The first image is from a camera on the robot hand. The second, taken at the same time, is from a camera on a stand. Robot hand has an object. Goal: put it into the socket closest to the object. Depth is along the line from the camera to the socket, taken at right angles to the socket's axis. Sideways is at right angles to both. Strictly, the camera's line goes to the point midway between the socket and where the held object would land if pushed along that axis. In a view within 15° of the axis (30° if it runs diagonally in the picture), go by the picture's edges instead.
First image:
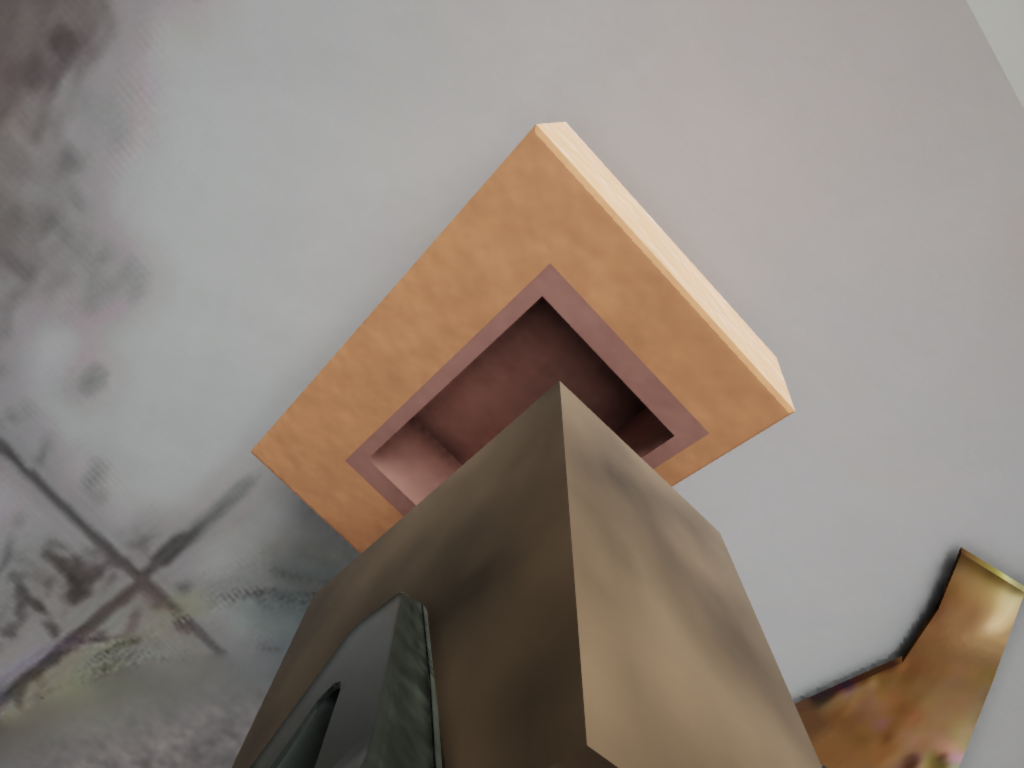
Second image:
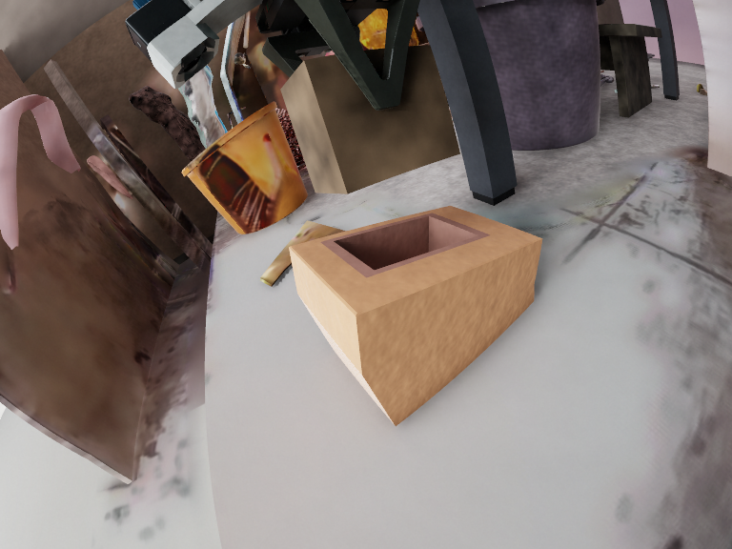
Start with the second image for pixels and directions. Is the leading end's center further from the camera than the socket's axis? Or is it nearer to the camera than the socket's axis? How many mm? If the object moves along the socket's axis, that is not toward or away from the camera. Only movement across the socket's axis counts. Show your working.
The second image: leading end at (387, 171), socket at (407, 237)
The first image: leading end at (506, 565), socket at (506, 448)
Let g be the gap along the axis, d the offset away from the second image's camera, and s the offset to the right in the second image
s ≈ -11.2 mm
In the second image it looks 41.0 mm out along the axis: 0.93 g + 0.37 d + 0.01 s = 41.0
In the first image it looks 12.7 mm across the axis (right is positive): 0.58 d - 0.81 s = 12.7
Solving: g = 41.7 mm, d = 6.3 mm
So: 6.3 mm further
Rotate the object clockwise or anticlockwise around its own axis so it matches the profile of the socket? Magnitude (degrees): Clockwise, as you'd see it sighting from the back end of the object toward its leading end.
1° anticlockwise
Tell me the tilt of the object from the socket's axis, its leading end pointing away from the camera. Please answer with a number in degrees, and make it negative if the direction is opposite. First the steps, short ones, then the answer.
If it were straight, the object would be seen about 80° from end-on
It's seen about 83° from end-on
Its back end leans 83 - 80 = 3° further from the camera, so its leading end points nearer to the camera
So: -3
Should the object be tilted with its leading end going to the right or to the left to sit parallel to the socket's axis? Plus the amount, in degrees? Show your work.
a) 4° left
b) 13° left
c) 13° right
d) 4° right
Leading end at (387, 171)
50 mm back along its center line: (363, 94)
If it were straight, that would be at (382, 91)
The difference has a component of 19.0 px to the left
At about 1.7 px/mm, that's 19.0 / 1.7 = 11.2 mm
Its back end leans asin(11.2 / 50) = 13° that way, so its leading end points to the right
So: b
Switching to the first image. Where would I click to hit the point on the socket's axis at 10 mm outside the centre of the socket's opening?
(496, 467)
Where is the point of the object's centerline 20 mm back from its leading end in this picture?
(501, 637)
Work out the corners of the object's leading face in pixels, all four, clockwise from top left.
(313, 595), (559, 380), (719, 532), (467, 701)
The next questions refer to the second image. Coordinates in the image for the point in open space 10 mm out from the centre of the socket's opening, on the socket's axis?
(406, 223)
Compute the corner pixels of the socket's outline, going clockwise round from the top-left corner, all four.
(333, 241), (429, 216), (478, 235), (374, 270)
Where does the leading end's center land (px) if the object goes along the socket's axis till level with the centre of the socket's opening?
(389, 234)
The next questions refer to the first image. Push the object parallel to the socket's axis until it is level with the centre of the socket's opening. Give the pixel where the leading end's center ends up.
(546, 466)
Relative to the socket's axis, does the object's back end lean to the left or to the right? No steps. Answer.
right
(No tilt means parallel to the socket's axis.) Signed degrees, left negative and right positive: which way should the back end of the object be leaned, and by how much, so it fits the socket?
-12°
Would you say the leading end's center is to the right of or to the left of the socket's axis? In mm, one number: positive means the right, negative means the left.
12.8
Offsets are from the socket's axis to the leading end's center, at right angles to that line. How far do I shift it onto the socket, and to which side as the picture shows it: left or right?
12.8 mm to the left
